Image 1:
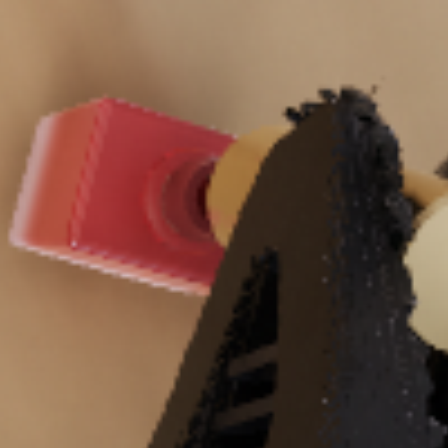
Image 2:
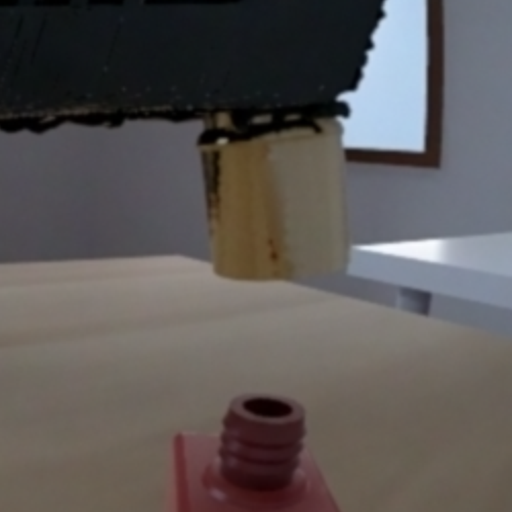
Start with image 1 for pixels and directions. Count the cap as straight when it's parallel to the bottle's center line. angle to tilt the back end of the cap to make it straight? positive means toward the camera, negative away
-2°

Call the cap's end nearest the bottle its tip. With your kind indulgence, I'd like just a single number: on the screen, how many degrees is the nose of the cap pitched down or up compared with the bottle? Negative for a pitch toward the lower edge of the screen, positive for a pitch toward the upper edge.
+11°
